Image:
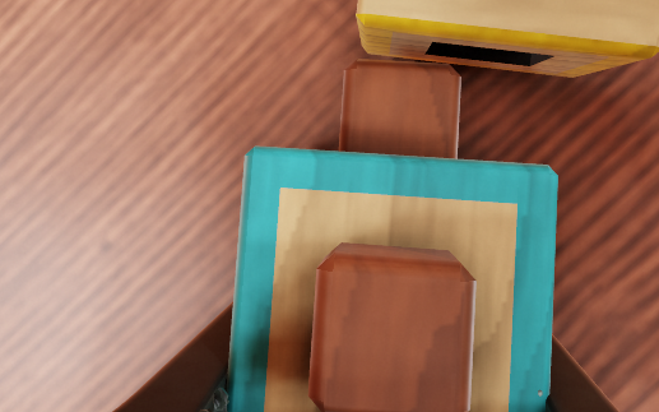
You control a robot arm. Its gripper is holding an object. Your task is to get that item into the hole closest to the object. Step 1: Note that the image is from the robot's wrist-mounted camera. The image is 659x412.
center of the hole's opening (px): (484, 55)
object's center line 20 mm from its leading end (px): (391, 232)
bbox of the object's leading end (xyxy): [344, 55, 463, 79]
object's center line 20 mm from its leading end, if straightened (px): (382, 230)
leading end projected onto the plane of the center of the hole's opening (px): (404, 44)
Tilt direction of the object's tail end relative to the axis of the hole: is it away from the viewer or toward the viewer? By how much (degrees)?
4.0° toward
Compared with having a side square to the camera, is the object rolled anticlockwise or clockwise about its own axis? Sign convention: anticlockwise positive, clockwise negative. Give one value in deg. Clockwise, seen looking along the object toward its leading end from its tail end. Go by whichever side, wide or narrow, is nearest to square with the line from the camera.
-1.2
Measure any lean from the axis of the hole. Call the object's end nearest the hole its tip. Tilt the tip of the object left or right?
Right
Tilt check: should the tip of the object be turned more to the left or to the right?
right
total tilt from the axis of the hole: 5.5°
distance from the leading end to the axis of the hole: 10.1 mm
